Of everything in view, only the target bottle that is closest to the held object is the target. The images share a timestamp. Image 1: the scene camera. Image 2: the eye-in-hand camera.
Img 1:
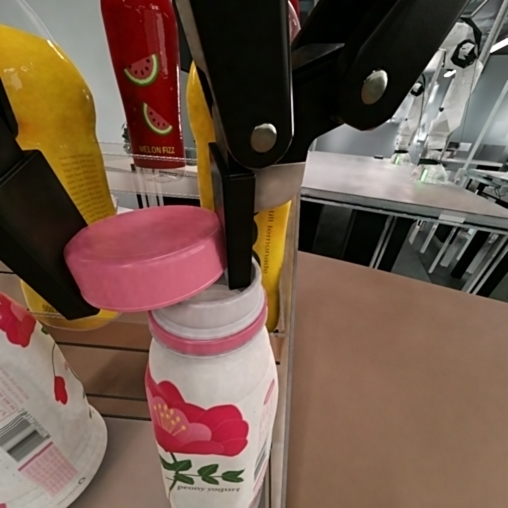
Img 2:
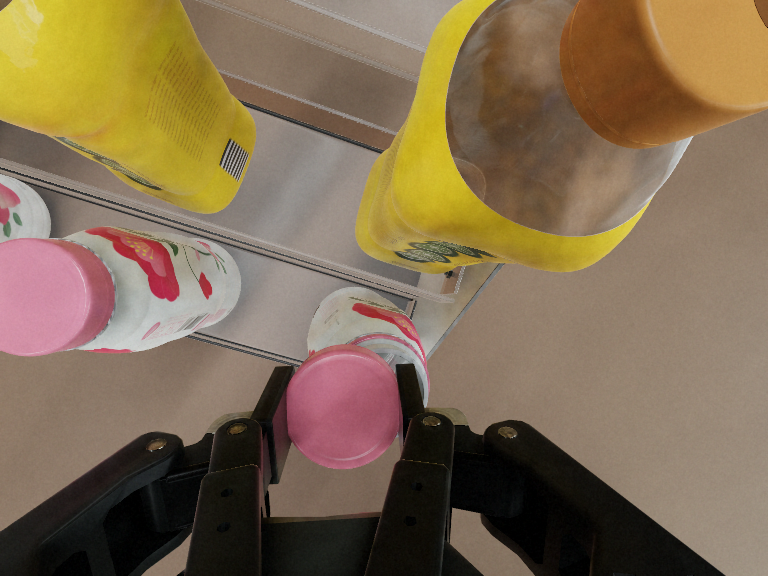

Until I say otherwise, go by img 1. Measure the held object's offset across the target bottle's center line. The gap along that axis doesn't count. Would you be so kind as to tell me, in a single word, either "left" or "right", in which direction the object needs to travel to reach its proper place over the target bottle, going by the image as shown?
right
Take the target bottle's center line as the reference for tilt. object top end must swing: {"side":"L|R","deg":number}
{"side":"R","deg":5}
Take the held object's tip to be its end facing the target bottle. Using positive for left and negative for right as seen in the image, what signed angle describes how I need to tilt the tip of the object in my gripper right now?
5°
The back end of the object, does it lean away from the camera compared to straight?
Yes
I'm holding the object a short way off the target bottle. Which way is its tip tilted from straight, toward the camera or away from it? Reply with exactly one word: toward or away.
toward
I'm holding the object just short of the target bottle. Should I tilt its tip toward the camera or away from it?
Away from the camera.
